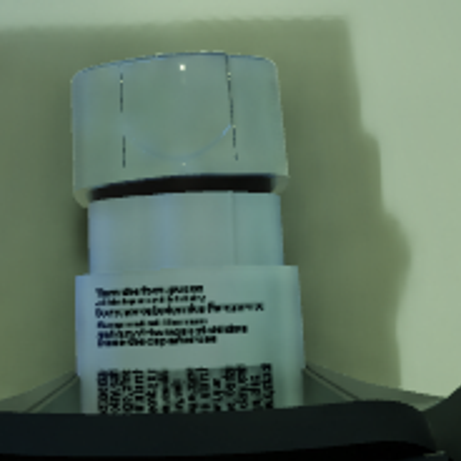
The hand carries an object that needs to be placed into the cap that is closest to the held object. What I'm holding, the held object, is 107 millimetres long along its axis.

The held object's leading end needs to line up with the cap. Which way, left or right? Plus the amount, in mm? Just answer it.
0 mm

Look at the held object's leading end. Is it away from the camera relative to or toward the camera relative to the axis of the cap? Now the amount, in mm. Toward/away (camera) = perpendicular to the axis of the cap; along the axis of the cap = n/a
Hard to tell from this view: probably between 8 mm toward and 2 mm away. A closer look or another angle would help.
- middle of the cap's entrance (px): x=182, y=192
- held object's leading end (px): x=184, y=205
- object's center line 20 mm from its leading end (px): x=188, y=299
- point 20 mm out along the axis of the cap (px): x=188, y=286
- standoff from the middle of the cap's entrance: 3 mm
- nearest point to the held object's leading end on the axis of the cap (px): x=183, y=206
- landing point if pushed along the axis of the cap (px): x=183, y=192
